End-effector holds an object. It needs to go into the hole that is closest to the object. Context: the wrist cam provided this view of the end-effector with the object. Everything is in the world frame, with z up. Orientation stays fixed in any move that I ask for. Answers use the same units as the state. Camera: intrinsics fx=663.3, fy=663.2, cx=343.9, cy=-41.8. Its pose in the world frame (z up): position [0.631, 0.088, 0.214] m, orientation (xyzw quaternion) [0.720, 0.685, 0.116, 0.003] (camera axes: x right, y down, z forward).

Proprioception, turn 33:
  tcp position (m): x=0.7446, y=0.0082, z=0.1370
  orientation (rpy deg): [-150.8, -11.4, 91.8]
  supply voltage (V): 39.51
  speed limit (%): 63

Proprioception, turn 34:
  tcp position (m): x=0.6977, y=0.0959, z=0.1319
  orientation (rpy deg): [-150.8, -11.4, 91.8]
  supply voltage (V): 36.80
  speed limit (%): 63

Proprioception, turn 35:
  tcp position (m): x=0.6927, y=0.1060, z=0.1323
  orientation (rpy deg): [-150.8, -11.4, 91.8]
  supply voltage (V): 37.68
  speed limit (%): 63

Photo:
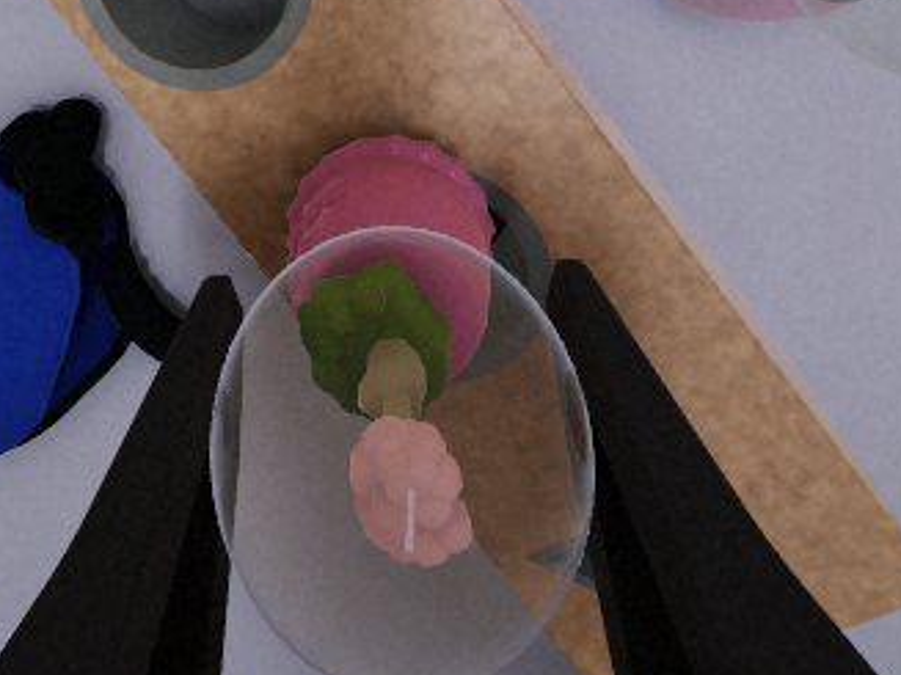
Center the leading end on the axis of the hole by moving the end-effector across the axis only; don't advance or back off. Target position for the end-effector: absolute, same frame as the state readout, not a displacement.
x=0.7052, y=0.1121, z=0.1343
